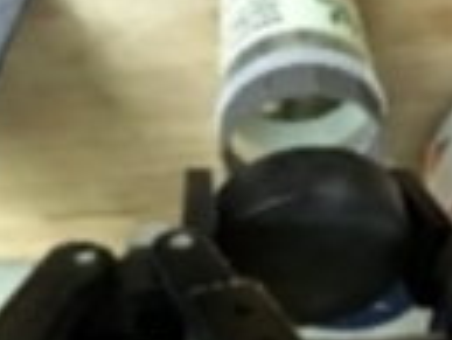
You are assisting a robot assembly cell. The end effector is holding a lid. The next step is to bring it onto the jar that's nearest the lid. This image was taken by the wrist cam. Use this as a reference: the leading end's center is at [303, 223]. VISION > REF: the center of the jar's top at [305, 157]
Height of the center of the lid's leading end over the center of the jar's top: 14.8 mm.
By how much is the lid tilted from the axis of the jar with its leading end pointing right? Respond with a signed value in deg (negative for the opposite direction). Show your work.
Leading end at [303, 223]
10 mm back along its center line: [308, 252]
If it were straight, that would be at [306, 254]
The difference has a component of 2.8 px right
At about 4.06 px/mm, that's 2.8 / 4.06 = 0.7 mm
Its rear end leans asin(0.7 / 10) = 4° that way, so its leading end points left
So: -4

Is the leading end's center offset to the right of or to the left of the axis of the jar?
Left

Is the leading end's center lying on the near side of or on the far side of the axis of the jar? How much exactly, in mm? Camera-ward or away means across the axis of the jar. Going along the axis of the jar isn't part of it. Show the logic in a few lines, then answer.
Leading end at [303, 223], jar at [305, 157]
Gap along the axis ≈ 14.8 mm
Pushed straight on, it lands at [299, 181]
Its miss has a component of 22.9 px to the far side
Scale that way ≈ 2.59 px/mm
Offset = 22.9 / 2.59 = 8.8 mm
So: Far side, 8.8 mm

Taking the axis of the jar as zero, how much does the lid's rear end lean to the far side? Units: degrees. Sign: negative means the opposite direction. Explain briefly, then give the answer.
If it were straight, the lid would be seen about 51° from end-on
It's seen about 47° from end-on
Its rear end leans 51 - 47 = 4° to the near side, so its leading end points to the far side
So: -4

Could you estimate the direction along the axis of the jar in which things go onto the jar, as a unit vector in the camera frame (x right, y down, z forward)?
[0.06, -0.70, 0.71]

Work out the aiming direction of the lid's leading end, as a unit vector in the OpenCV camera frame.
[0.01, -0.64, 0.77]
